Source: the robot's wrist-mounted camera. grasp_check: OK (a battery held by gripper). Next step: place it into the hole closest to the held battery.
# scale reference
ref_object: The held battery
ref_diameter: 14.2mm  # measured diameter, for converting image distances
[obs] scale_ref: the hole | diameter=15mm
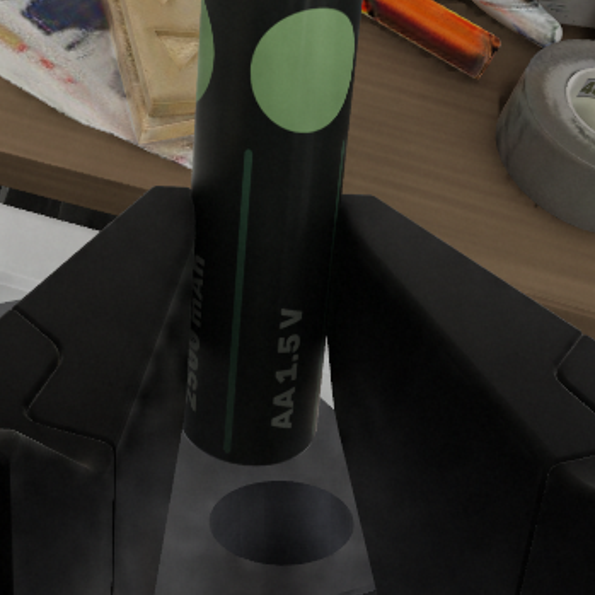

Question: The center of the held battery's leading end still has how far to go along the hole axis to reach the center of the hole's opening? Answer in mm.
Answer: 10 mm
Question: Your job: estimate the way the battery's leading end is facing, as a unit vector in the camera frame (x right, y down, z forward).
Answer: [-0.03, 0.93, 0.37]
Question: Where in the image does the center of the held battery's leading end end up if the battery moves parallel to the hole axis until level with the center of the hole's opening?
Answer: (249, 510)
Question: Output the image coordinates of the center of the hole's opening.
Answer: (280, 520)
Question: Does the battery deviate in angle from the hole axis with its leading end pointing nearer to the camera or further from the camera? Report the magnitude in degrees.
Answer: 6° further
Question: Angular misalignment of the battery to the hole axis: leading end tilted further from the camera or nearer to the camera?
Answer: further
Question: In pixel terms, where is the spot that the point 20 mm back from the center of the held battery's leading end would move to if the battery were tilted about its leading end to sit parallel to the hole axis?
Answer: (240, 246)
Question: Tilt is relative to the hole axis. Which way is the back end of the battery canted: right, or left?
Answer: It's canted right.
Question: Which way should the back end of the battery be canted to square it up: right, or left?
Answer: It should be canted left.
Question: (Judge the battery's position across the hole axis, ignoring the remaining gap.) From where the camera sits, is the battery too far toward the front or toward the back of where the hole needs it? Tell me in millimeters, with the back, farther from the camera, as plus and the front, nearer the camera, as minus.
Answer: +2 mm
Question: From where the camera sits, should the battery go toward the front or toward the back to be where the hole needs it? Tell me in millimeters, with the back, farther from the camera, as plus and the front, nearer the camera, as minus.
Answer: -2 mm
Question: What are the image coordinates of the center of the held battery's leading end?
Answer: (246, 427)
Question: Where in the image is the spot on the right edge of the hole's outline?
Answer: (353, 520)
